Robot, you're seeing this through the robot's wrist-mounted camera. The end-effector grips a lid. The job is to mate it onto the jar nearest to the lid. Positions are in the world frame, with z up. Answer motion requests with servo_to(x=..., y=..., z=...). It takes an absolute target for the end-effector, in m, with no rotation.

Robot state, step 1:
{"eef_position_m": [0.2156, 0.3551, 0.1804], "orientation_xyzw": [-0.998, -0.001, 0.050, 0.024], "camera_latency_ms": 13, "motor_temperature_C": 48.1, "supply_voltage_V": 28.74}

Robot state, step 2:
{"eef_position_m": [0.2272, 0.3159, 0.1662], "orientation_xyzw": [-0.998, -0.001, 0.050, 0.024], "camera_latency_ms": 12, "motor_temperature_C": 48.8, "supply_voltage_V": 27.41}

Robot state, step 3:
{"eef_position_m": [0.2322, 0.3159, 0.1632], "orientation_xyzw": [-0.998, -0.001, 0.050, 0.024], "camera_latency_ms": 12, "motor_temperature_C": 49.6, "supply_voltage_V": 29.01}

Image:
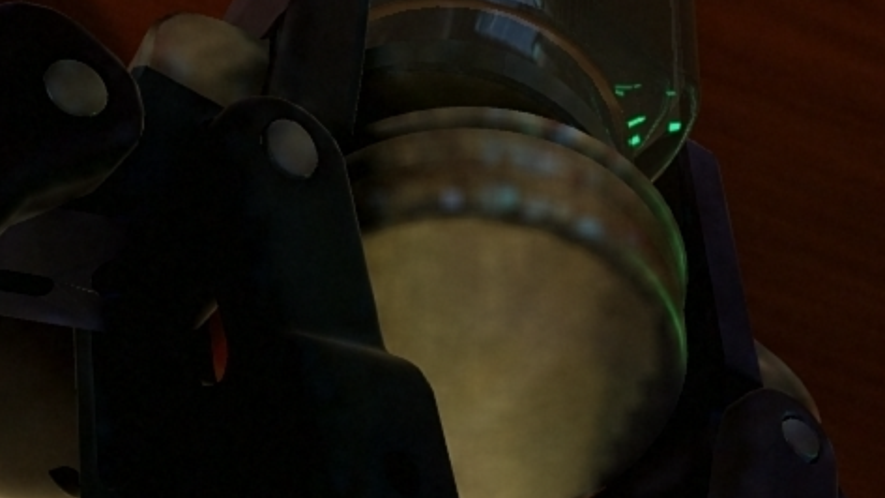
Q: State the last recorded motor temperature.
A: 49.6 C
